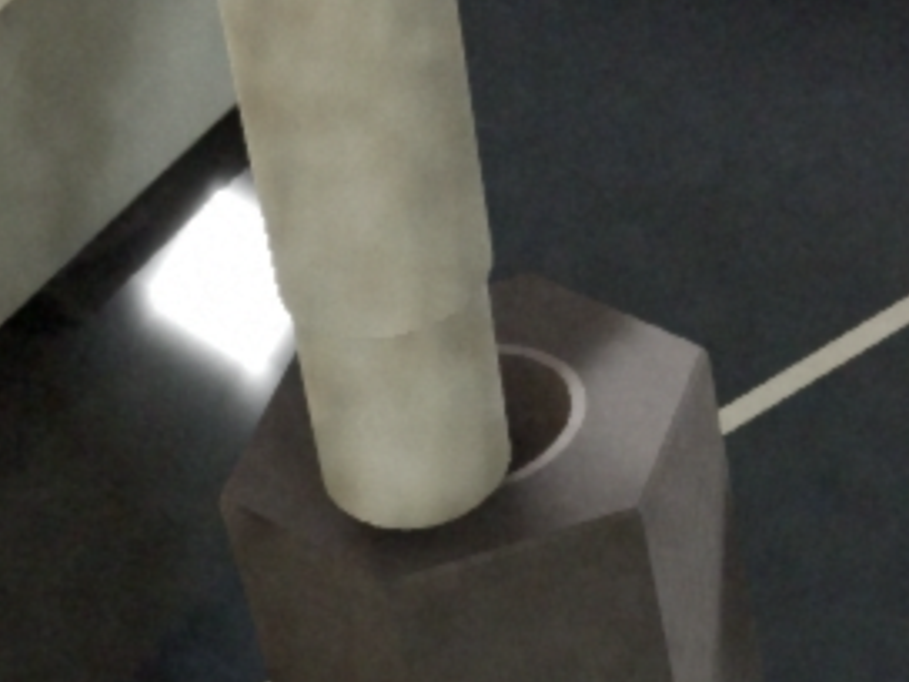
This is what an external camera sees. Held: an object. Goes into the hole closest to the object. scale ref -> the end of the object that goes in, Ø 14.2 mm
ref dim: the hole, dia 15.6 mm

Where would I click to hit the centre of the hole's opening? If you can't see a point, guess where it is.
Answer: (460, 420)

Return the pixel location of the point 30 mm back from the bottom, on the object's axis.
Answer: (355, 108)

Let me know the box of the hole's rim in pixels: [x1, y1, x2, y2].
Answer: [350, 352, 571, 491]

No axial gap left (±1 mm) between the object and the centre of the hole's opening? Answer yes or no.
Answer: yes

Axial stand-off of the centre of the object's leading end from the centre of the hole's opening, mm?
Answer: 1 mm

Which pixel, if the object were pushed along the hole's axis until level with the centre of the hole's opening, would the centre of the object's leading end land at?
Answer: (420, 484)

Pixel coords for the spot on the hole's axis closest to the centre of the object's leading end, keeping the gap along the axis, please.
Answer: (458, 411)

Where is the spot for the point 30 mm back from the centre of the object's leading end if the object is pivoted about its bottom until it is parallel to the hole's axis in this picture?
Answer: (328, 103)

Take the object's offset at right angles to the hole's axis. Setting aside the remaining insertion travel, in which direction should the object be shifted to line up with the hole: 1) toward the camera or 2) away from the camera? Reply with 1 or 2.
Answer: 2

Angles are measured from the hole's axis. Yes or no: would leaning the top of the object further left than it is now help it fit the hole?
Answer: yes

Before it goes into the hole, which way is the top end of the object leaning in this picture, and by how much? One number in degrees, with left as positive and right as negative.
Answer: -3°

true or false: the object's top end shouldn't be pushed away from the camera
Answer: false

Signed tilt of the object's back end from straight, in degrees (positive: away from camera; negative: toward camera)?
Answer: -2°
